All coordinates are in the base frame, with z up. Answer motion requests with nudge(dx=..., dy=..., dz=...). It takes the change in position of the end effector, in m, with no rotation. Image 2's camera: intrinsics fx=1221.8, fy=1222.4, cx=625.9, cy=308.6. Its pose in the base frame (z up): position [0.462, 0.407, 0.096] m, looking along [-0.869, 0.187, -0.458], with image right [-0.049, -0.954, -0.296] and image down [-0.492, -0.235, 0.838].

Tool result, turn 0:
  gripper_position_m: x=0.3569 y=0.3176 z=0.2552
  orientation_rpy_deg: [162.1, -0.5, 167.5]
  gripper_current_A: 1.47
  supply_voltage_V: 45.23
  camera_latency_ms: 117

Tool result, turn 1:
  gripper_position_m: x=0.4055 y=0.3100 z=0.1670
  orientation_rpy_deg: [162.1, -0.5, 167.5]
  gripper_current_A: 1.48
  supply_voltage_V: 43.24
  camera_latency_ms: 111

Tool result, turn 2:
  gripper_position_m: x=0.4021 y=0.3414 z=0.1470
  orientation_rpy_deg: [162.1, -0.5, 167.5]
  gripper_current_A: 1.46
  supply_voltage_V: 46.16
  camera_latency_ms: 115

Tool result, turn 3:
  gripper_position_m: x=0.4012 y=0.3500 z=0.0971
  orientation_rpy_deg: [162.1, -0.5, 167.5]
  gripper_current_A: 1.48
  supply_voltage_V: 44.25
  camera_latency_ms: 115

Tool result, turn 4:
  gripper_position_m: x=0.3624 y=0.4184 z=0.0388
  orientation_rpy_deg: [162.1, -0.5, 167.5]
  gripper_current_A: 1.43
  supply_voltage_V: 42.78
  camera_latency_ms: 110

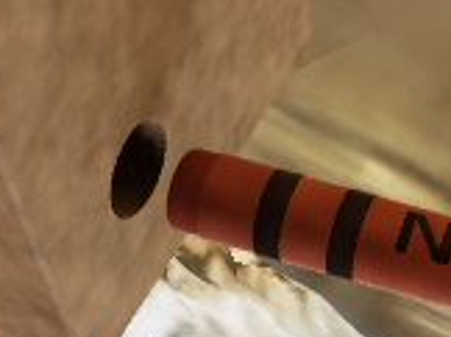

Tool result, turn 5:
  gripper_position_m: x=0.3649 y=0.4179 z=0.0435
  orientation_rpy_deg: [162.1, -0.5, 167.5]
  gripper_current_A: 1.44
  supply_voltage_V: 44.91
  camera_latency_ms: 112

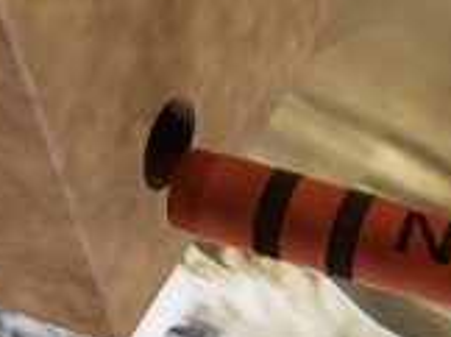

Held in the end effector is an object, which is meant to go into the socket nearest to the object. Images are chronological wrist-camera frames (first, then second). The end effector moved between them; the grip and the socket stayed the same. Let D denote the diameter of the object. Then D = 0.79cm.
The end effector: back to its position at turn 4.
nudge(dx=-0.0025, dy=0.0005, dz=-0.0047)
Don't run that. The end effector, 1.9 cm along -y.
nudge(dx=0.0000, dy=-0.0190, dz=0.0000)
